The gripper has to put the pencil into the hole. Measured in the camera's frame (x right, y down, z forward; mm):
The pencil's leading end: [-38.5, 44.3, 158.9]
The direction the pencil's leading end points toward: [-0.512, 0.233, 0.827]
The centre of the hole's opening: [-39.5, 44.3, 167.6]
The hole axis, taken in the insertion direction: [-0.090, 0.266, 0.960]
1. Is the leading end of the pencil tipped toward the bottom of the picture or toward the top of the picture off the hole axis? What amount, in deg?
0 deg

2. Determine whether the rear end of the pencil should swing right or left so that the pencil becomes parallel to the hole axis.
left

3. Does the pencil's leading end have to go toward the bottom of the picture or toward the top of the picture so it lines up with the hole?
up
